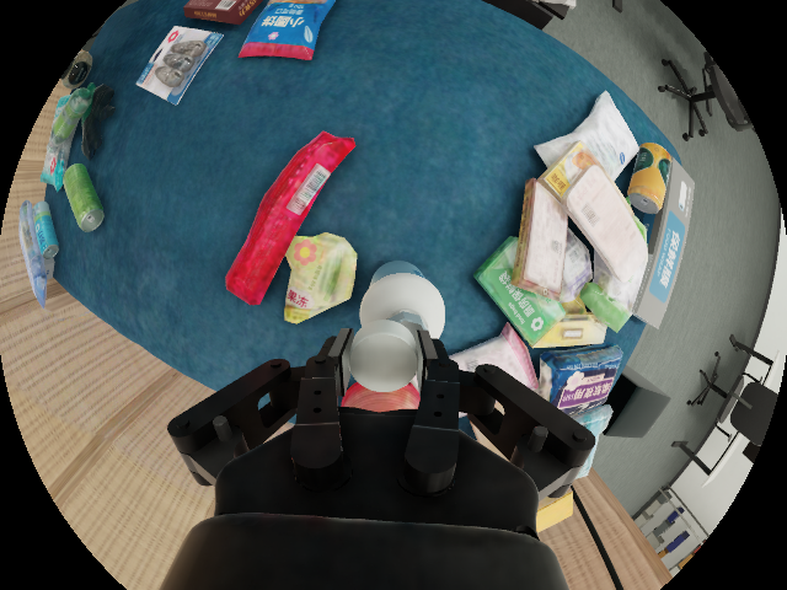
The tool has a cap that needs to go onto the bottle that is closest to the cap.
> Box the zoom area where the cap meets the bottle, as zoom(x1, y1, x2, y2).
zoom(310, 250, 480, 420)
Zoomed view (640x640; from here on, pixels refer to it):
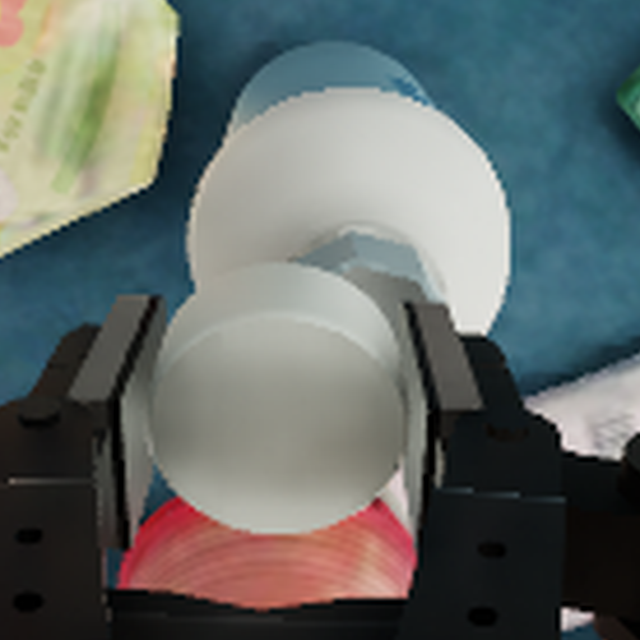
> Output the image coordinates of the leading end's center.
(279, 374)
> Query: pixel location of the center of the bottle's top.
(365, 342)
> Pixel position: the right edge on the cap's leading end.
(400, 366)
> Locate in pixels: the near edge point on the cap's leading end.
(269, 263)
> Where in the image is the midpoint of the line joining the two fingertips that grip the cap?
(281, 373)
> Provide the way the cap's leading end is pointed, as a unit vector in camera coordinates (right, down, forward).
[-0.02, -0.28, 0.96]
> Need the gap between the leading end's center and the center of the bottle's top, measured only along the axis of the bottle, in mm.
19.0
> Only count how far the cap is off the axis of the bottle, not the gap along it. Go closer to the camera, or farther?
Farther.
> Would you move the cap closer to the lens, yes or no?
No
